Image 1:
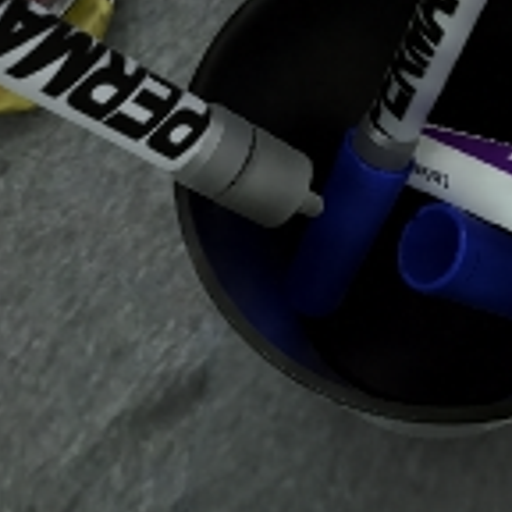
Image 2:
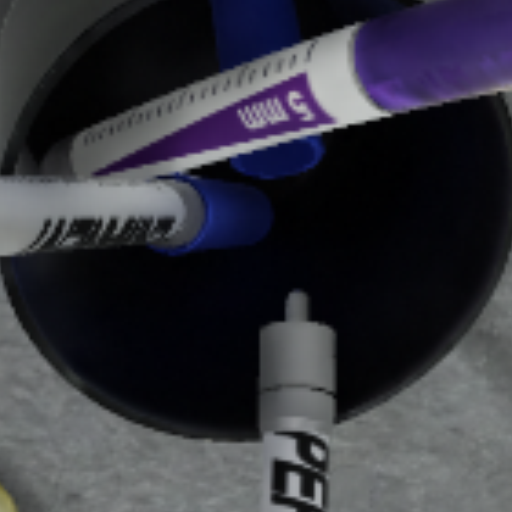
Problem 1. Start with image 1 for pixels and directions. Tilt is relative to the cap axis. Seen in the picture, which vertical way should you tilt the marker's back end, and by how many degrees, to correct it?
Down, 6°
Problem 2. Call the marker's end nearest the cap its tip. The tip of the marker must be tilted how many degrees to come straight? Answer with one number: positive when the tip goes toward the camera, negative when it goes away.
-4°
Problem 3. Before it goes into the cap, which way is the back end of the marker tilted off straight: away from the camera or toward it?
The back end is tilted 4° away from the camera.
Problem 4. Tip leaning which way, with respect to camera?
Toward the camera.
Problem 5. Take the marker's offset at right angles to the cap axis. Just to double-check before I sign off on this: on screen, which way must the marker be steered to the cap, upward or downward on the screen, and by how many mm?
Upward, 1.1 mm
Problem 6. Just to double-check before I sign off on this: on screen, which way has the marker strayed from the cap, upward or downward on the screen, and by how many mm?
Downward, 1.1 mm
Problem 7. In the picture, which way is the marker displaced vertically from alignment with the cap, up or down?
Down
